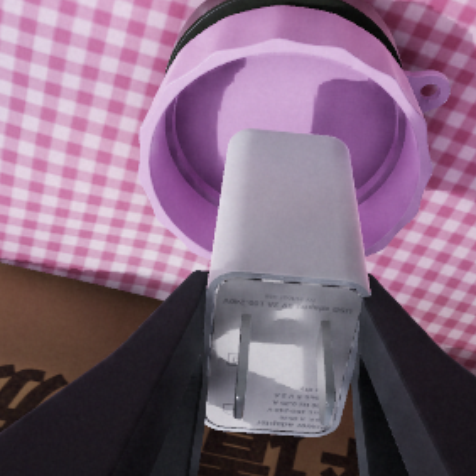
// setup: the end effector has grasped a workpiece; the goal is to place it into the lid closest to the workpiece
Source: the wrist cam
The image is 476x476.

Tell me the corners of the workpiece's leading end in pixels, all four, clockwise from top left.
(230, 122), (352, 135), (324, 274), (218, 265)
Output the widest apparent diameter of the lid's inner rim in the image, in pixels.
269
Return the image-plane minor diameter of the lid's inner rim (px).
218
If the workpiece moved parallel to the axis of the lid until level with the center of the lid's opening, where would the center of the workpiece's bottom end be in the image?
(281, 184)
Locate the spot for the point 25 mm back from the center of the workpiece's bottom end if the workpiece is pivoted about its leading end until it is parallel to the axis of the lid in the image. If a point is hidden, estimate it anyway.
(278, 285)
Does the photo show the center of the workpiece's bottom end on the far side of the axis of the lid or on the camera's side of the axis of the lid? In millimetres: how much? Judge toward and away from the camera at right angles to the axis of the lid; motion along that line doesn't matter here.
2.9 mm to the far side
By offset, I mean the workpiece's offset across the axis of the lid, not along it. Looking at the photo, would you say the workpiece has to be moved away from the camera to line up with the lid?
No
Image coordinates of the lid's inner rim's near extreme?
(287, 51)
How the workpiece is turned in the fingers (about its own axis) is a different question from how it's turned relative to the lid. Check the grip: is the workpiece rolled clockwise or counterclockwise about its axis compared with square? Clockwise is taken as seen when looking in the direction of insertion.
clockwise
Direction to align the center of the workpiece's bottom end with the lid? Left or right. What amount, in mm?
0.6 mm right
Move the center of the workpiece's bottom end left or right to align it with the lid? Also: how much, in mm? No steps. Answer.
0.6 mm right
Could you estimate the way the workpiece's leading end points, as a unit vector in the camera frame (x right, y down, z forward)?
[0.00, -0.54, 0.84]
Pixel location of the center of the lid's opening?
(284, 174)
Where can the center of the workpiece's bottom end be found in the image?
(281, 204)
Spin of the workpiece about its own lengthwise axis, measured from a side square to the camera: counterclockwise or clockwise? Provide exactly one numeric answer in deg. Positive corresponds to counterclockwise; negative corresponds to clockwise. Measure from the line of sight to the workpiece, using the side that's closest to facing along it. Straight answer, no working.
-6
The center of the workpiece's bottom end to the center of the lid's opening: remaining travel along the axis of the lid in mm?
7.7 mm
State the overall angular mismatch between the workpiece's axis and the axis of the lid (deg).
1
